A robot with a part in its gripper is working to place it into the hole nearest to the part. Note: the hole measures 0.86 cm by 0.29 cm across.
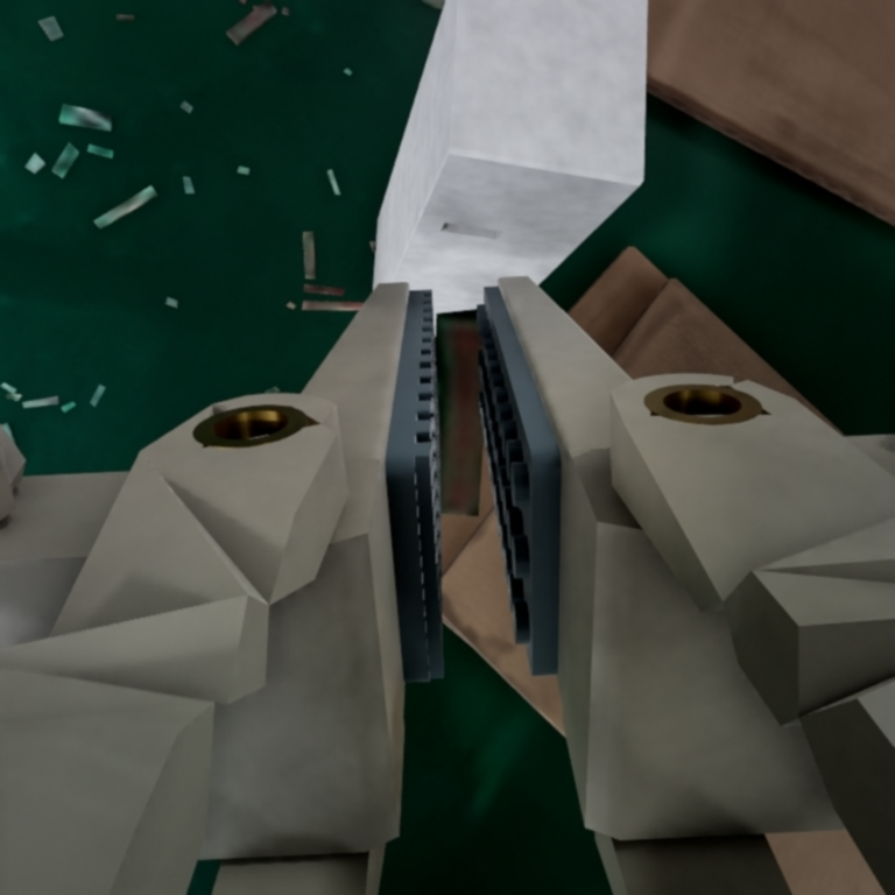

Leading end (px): (464, 307)
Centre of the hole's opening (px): (471, 231)
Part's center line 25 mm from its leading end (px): (454, 482)
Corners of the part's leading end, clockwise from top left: (436, 303), (492, 306), (491, 310), (436, 307)
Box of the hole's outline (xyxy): [440, 222, 503, 239]
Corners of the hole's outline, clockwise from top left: (444, 222), (503, 231), (497, 239), (440, 230)
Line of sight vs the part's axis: 77°
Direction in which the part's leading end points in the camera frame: [0.05, -1.00, 0.03]
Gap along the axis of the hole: 11 mm
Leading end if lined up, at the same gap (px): (467, 307)
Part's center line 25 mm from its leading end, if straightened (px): (454, 481)
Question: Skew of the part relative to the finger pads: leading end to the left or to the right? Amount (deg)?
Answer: Right, 6°
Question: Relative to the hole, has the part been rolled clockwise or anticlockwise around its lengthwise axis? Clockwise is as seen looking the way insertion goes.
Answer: Anticlockwise
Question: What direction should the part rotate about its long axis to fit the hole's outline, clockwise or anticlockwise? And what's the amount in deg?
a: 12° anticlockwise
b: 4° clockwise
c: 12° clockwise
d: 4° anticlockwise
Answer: c
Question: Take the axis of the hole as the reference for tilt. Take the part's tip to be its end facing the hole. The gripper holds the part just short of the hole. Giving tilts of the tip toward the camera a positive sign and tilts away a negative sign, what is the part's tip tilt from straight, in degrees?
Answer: +6°
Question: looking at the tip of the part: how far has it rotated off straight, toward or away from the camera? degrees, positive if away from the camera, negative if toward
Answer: -6°
